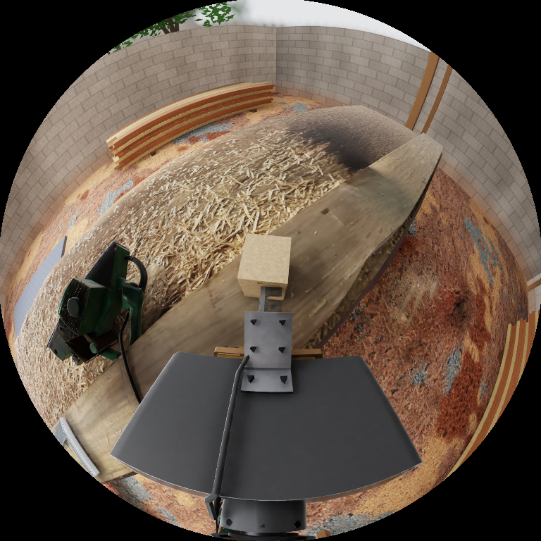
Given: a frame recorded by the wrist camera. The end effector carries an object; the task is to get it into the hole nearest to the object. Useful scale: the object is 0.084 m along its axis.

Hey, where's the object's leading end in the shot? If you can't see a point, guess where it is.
(271, 287)
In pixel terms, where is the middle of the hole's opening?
(268, 284)
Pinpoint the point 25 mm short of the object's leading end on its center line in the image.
(270, 308)
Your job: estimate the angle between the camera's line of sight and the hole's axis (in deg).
70°
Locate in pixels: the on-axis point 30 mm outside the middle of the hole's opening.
(265, 309)
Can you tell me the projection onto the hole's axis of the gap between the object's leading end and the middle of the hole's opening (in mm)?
2 mm
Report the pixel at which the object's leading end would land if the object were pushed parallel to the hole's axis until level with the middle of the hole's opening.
(271, 285)
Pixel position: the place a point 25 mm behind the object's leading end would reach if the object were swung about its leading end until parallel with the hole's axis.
(268, 308)
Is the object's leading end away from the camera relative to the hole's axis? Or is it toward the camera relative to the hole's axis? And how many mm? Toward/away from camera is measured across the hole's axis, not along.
Hard to tell from this view: probably between 10 mm toward and 4 mm away. I'd look again from closer, or from another side.
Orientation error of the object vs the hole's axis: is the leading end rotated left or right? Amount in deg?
Left, 4°
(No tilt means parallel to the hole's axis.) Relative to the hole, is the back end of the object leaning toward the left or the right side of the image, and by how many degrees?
Toward the right side, 4 degrees
